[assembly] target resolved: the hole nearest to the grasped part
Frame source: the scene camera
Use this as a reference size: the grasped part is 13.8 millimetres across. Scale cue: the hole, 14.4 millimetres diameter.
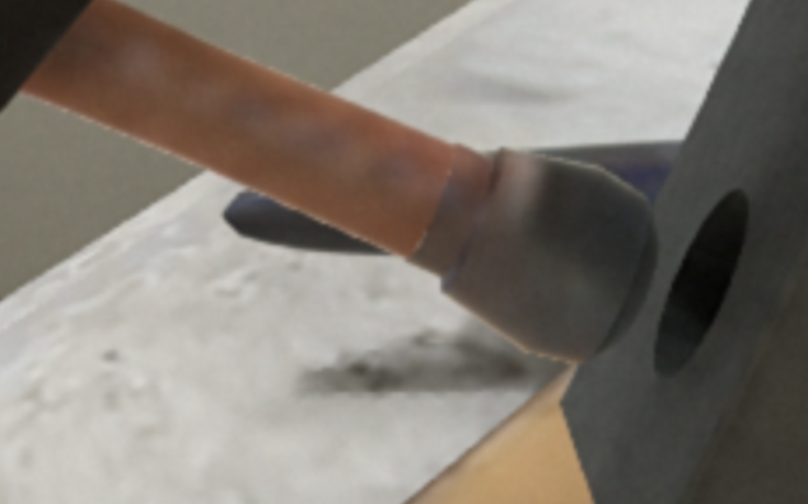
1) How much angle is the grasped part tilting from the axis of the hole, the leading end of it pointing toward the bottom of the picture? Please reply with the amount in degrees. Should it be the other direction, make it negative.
-1
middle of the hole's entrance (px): [700, 283]
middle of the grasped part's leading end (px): [634, 290]
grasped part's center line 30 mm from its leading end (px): [242, 120]
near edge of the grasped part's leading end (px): [653, 299]
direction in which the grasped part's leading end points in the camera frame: [0.92, 0.39, -0.05]
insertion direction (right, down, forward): [0.91, 0.41, -0.05]
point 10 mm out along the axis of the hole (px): [569, 224]
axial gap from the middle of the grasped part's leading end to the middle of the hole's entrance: 4.1 mm
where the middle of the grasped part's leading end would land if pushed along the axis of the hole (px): [688, 314]
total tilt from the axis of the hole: 1 deg
